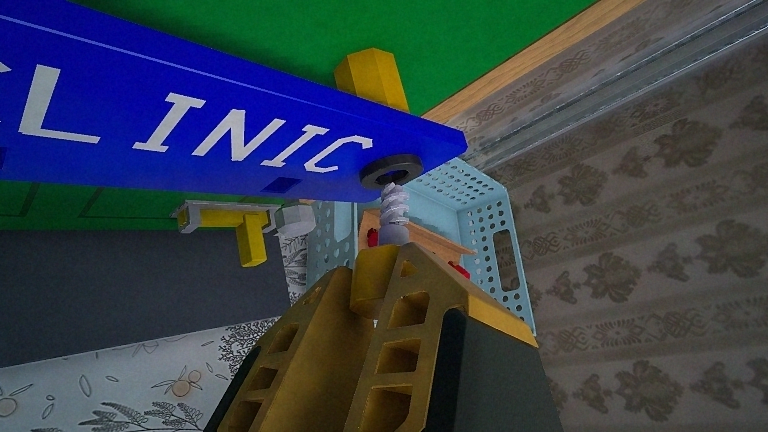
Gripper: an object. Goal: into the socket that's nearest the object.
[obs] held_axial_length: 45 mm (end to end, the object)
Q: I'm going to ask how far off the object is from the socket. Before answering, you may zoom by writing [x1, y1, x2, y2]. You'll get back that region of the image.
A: [310, 100, 470, 260]
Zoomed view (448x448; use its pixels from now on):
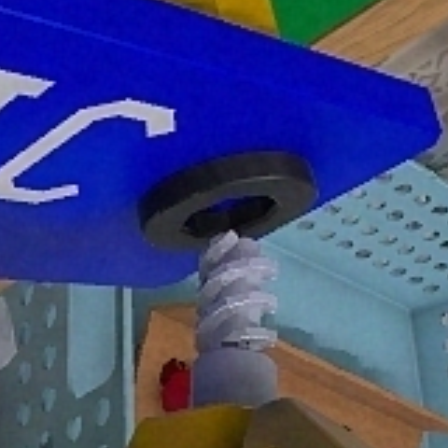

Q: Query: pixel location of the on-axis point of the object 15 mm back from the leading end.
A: (235, 350)

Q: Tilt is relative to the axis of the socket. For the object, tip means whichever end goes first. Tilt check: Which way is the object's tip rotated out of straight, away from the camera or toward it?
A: The tip is rotated 17° away from the camera.

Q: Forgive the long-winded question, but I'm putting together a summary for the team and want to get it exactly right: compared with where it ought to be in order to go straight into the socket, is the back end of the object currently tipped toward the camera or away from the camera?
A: Toward

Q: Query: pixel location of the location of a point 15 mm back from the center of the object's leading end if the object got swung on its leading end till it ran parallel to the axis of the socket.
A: (267, 358)

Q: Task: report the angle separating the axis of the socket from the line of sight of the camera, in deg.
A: 71°

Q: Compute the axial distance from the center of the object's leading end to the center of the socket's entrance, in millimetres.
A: 5 mm

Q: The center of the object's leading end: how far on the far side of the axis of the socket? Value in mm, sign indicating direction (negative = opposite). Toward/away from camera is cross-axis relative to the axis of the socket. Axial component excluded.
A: -3

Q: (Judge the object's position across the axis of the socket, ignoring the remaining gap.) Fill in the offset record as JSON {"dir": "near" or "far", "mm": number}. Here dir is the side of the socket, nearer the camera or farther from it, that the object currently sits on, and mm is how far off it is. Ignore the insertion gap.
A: {"dir": "near", "mm": 3}

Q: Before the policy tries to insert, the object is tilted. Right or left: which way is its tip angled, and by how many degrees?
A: Right, 14 degrees

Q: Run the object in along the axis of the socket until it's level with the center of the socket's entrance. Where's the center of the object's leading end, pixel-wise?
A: (228, 209)

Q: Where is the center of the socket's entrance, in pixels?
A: (230, 217)

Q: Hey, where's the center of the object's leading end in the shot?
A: (238, 248)

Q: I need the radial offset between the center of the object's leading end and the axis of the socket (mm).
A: 3 mm
